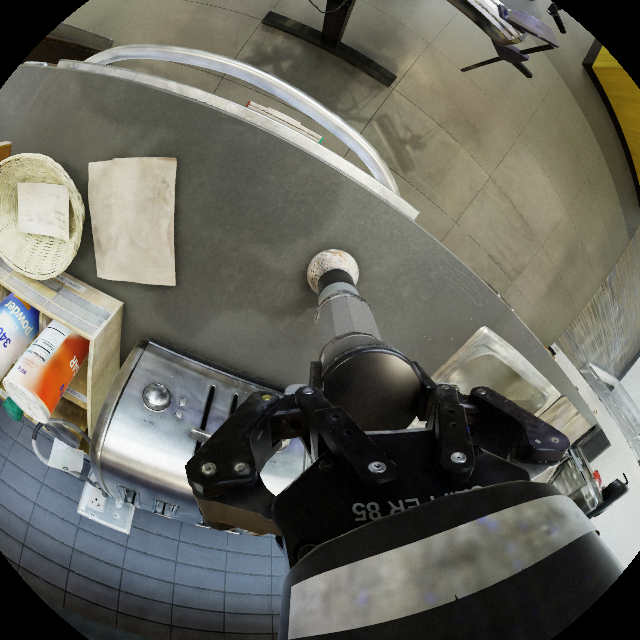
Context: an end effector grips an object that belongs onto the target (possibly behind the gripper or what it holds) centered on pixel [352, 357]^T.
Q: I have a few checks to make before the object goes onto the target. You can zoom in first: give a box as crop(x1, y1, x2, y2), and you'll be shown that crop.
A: crop(280, 290, 450, 460)
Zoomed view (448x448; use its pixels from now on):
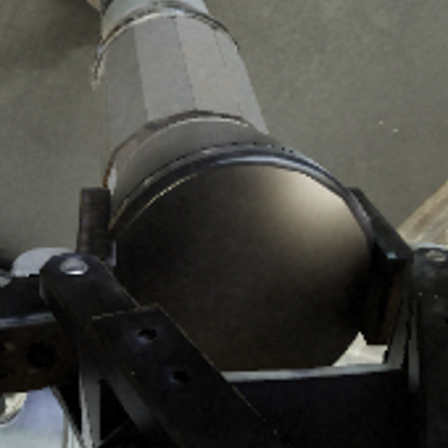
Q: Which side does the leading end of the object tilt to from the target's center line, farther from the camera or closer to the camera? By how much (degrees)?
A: farther, 26 degrees
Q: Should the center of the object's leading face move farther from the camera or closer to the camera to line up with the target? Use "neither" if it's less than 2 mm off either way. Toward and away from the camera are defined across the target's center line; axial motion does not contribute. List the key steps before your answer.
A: Leading end at [205, 208], target at [191, 179]
Gap along the axis ≈ 12.2 mm
Pushed straight on, it lands at [198, 176]
Its miss has a component of 0.6 px closer to the camera
Scale that way ≈ 2.53 px/mm
Offset = 0.6 / 2.53 = 0.2 mm
Answer: neither
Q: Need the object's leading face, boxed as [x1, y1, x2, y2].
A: [111, 116, 296, 292]
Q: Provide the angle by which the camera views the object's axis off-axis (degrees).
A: 21 degrees
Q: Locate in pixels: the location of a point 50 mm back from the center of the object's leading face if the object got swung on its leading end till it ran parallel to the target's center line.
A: [239, 368]
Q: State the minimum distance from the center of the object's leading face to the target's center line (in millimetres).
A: 2.0 mm
